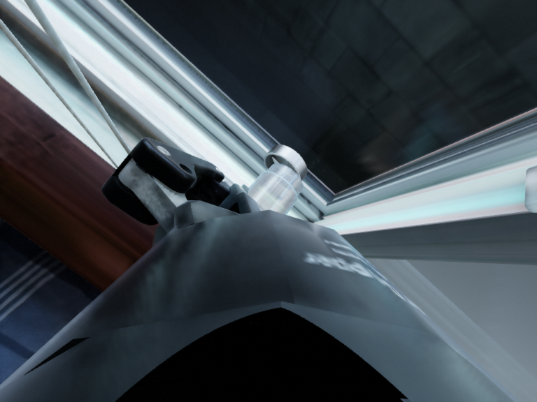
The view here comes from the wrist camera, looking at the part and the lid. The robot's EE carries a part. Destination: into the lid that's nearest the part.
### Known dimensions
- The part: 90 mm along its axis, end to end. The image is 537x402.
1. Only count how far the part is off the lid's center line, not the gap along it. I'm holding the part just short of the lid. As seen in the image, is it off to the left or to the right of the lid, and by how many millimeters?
To the right, 8.7 mm
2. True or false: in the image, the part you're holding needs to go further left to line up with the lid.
True
